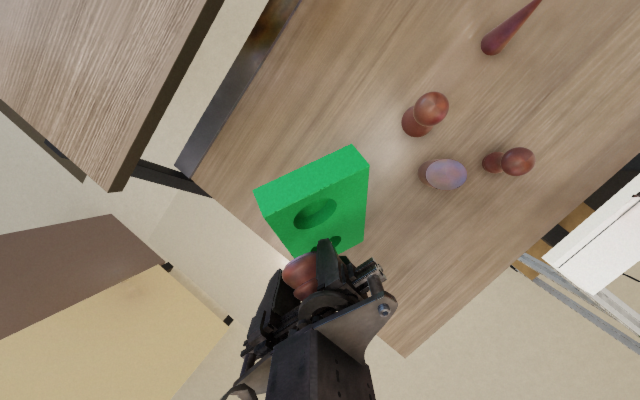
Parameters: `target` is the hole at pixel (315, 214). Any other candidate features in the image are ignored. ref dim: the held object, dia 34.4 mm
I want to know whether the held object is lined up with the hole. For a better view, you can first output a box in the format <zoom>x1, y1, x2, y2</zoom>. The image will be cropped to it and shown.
<zoom>230, 160, 390, 320</zoom>
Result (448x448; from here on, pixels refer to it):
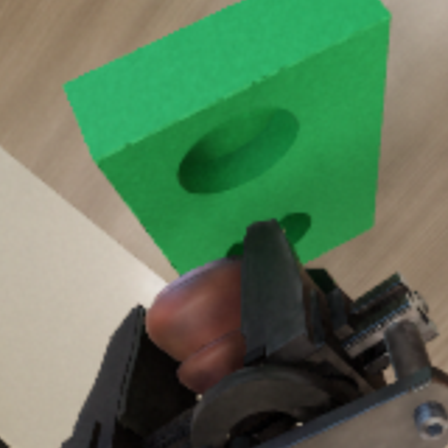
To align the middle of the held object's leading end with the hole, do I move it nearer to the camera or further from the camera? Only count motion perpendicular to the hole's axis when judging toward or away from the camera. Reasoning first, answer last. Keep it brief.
Leading end at [201, 282], hole at [239, 153]
Gap along the axis ≈ 23.9 mm
Pushed straight in, it lands at [166, 207]
Its miss has a component of 14.6 px further from the camera
Scale that way ≈ 1.69 px/mm
Offset = 14.6 / 1.69 = 8.6 mm
Answer: Nearer
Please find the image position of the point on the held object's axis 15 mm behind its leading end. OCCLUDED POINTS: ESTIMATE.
[225, 336]
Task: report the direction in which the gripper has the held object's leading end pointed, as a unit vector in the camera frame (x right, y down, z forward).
[-0.43, -0.78, 0.45]
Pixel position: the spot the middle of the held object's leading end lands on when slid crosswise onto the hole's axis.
[280, 225]
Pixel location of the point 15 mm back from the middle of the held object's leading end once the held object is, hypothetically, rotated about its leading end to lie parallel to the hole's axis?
[225, 334]
